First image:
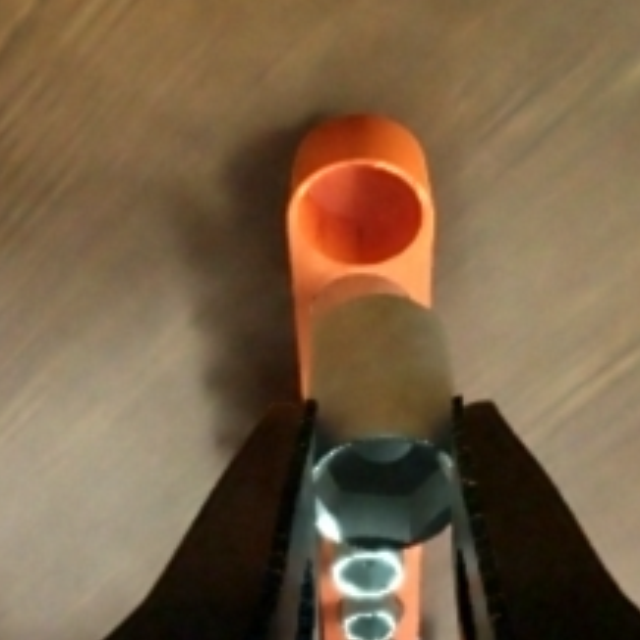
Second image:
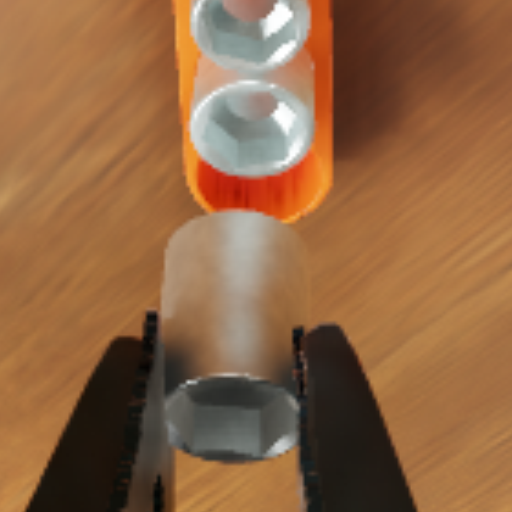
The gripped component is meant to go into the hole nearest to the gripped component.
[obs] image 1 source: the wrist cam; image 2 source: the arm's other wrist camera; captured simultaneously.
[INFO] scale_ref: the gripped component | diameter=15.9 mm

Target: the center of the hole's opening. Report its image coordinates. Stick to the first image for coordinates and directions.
[359, 216]
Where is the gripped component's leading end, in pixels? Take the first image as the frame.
[380, 347]
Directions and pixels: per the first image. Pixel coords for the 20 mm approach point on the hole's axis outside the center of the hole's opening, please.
[360, 329]
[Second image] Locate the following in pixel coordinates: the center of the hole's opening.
[259, 177]
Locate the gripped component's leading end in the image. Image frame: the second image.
[236, 254]
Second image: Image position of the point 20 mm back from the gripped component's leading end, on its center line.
[231, 418]
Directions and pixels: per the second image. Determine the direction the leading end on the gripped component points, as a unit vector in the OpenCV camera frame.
[0.01, -0.61, 0.79]
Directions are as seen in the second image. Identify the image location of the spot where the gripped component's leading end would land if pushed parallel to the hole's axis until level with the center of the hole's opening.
[241, 149]
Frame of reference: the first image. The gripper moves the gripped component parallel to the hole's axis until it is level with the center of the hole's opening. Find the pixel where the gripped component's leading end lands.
[377, 246]
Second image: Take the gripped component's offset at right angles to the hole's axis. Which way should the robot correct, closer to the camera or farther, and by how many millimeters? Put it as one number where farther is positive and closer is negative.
+4.7 mm
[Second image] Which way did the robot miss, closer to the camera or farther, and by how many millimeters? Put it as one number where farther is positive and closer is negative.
-4.7 mm
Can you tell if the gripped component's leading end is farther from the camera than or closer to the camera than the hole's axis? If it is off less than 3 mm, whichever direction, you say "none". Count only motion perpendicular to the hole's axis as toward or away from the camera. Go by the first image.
farther
